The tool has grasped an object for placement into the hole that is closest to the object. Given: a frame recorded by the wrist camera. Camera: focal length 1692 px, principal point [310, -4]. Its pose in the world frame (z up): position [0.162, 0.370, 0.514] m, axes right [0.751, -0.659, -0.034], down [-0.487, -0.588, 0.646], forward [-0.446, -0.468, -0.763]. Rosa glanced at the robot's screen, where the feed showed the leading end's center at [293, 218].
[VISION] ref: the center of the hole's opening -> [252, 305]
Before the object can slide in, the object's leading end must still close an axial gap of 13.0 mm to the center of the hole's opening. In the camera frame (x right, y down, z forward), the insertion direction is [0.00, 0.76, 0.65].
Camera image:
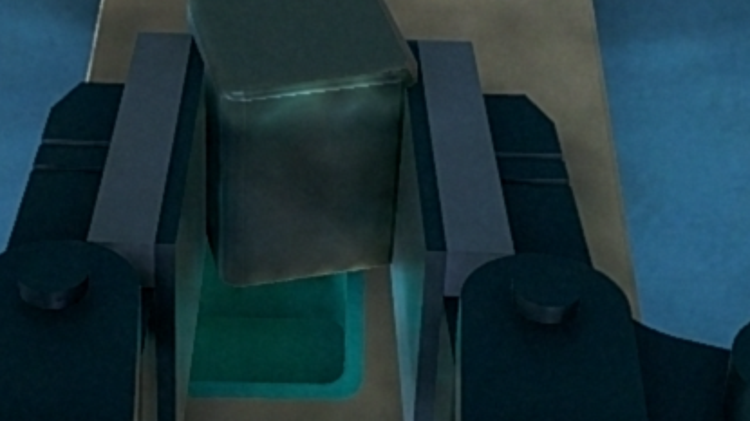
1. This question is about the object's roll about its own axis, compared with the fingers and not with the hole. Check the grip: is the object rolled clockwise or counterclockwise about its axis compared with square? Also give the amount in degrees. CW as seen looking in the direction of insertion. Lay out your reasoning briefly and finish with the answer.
Across its leading end, its midline runs from [203, 231] to [382, 206]
Square in the fingers, that would run from [201, 216] to [385, 221]
So it's rolled about 15° counterclockwise
Final answer: Counterclockwise, 15 degrees
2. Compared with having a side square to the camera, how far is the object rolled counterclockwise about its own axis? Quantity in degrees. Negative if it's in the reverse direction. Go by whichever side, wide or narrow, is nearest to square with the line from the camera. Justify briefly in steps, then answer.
Across its leading end, its midline runs from [203, 231] to [382, 206]
Square to the camera, that would run from [201, 216] to [385, 221]
So it's rolled about 15° counterclockwise
Final answer: +15
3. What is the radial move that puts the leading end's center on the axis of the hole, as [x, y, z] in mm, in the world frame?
[-3.2, 2.8, 0.3]
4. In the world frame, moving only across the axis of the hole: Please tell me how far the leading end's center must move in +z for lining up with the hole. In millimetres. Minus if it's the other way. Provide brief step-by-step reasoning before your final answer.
Move right ≈ -4.3 mm, along [0.75, -0.66, -0.07]
Move away from the camera ≈ 0.0 mm, along [-0.05, 0.04, -1.00]
z: -4.3 × -0.07 + 0.0 × -1.0 = 0.3 mm
Final answer: +0.3
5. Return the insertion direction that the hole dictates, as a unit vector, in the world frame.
[-0.66, -0.75, 0.00]
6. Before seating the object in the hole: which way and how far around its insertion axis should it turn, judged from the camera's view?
clockwise 15°
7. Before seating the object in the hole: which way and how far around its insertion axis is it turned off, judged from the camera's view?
counterclockwise 15°
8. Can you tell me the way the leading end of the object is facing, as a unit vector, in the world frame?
[-0.67, -0.73, 0.13]
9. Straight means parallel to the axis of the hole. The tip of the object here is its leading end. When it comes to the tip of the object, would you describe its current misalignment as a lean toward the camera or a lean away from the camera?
Toward
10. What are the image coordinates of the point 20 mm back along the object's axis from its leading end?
[299, 50]
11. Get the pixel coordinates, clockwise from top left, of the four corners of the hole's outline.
[168, 233], [346, 237], [344, 384], [150, 380]
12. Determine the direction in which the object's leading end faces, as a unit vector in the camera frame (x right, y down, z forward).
[-0.03, 0.84, 0.54]
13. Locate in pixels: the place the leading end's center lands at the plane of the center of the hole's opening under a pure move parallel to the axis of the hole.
[294, 305]
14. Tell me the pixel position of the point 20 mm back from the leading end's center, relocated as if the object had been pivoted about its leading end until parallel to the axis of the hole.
[292, 68]
